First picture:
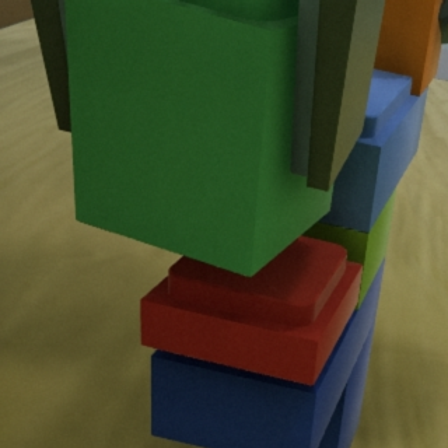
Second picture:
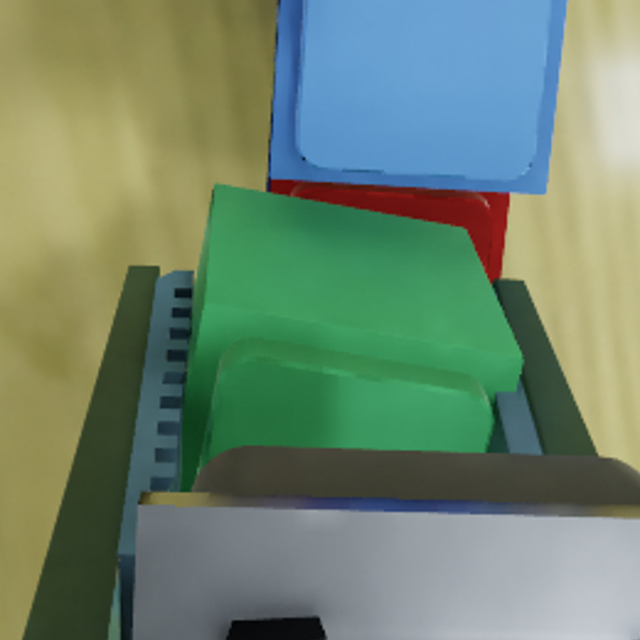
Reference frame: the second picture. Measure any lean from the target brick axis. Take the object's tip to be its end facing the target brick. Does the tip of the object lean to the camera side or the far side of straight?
It leans to the camera side, by 1.6°.
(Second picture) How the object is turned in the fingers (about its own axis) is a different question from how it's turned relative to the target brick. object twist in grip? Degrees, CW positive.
+8.5°
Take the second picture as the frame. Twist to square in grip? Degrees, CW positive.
-8.5°
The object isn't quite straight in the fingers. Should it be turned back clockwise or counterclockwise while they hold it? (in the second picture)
It should be turned back counterclockwise, 8.5 degrees.
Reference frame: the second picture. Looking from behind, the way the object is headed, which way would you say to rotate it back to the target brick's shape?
Counterclockwise.
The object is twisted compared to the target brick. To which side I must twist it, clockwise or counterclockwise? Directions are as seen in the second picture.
Counterclockwise
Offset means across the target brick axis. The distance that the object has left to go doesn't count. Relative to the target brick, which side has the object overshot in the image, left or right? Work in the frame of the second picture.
Left
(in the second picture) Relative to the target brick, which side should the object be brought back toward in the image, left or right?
Right
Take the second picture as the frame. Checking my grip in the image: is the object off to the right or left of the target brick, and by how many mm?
Left, 9 mm
